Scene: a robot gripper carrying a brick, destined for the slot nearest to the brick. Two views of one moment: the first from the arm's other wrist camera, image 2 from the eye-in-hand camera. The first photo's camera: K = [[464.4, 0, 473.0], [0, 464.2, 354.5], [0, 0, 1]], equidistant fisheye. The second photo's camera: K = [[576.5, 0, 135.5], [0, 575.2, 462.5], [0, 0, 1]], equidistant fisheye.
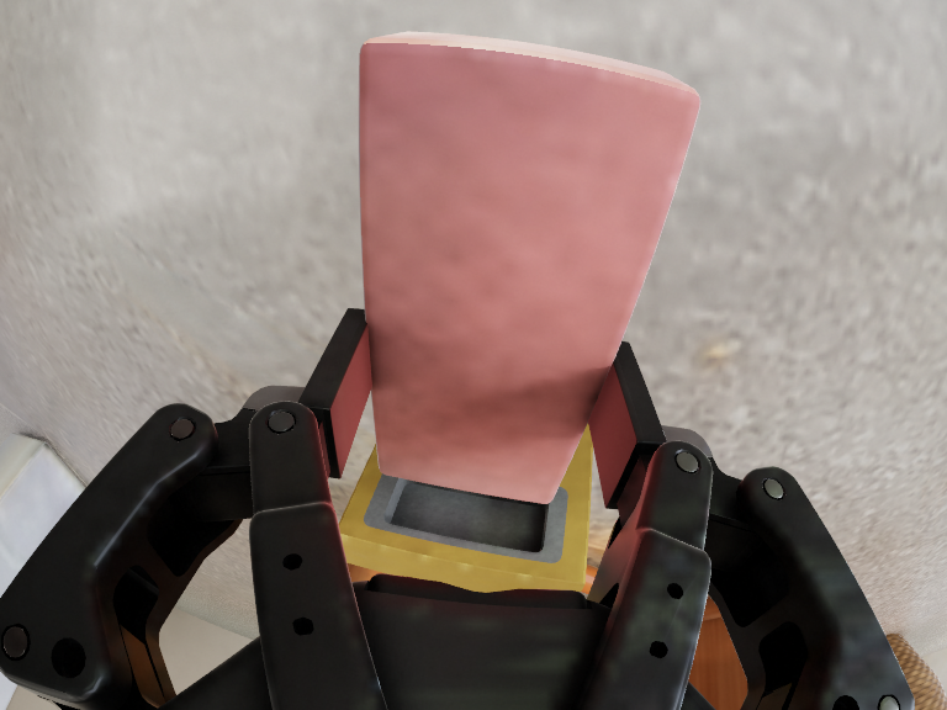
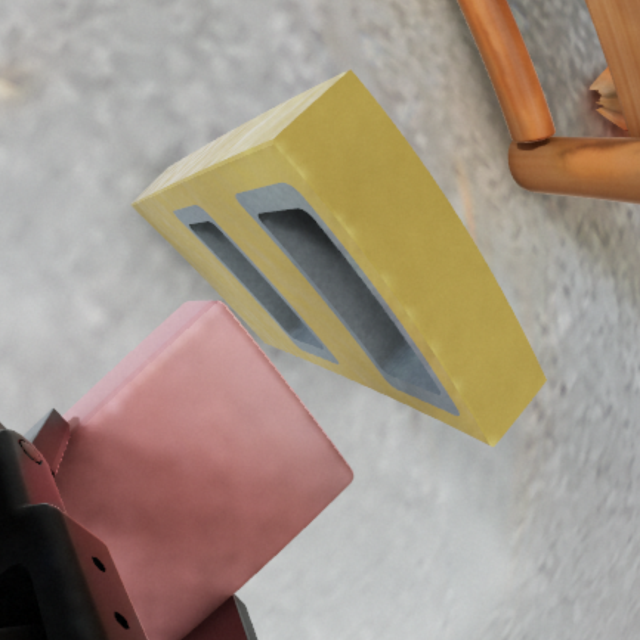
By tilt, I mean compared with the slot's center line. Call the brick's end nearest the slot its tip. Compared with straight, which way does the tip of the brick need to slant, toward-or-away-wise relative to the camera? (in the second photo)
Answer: Toward the camera
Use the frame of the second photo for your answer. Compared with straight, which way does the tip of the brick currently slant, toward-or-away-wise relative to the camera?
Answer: Away from the camera
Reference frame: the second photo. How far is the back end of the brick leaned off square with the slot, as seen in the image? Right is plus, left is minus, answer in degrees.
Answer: -3°
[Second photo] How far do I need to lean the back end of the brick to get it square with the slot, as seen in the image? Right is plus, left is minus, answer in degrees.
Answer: 3°
